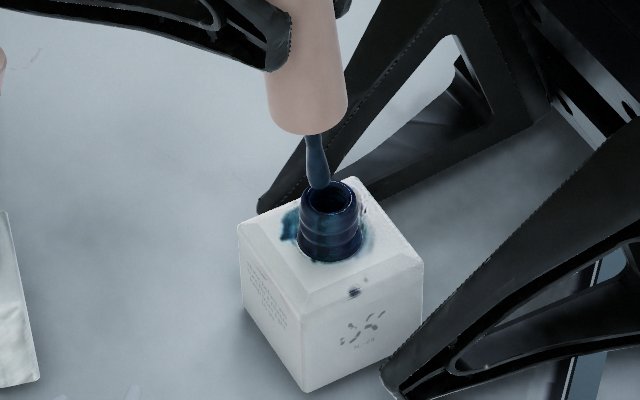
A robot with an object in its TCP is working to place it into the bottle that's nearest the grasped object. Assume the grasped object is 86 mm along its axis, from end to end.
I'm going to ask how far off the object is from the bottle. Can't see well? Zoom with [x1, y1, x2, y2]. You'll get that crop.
[250, 70, 420, 240]
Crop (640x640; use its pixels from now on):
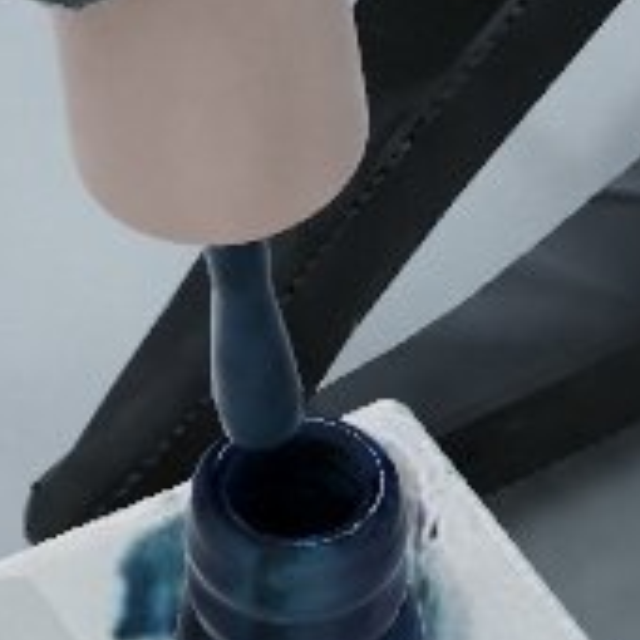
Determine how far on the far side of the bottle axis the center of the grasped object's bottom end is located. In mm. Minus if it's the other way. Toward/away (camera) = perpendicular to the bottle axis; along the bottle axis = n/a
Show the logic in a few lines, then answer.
Bottom at (263, 430), bottle at (295, 479)
Gap along the axis ≈ 2.8 mm
Pushed straight in, it lands at (264, 464)
Its miss has a component of 16.3 px away from the camera
Scale that way ≈ 13.5 px/mm
Offset = 16.3 / 13.5 = 1.2 mm
So: 1.2
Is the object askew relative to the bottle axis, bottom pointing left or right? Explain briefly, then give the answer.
Bottom at (263, 430)
30 mm back along its center line: (210, 70)
If it were straight, that would be at (252, 32)
The difference has a component of 43.6 px left
At about 19.51 px/mm, that's 43.6 / 19.51 = 2.2 mm
Its top leans asin(2.2 / 30) = 4° that way, so its bottom points right
So: right
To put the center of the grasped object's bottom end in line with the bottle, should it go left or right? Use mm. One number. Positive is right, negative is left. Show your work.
Bottom at (263, 430), bottle at (295, 479)
Gap along the axis ≈ 2.8 mm
Pushed straight in, it lands at (264, 464)
Its miss has a component of 30.5 px left
Scale that way ≈ 18.32 px/mm
Offset = 30.5 / 18.32 = 1.7 mm
So: 1.7
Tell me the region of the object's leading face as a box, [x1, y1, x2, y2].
[223, 398, 304, 462]
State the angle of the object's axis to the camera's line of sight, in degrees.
38 degrees
